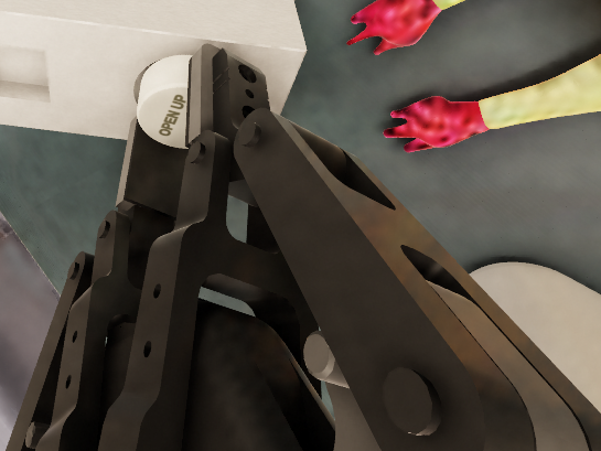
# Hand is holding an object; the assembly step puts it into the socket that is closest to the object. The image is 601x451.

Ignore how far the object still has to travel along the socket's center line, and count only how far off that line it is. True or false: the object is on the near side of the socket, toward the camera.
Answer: True
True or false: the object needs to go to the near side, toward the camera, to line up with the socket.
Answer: False
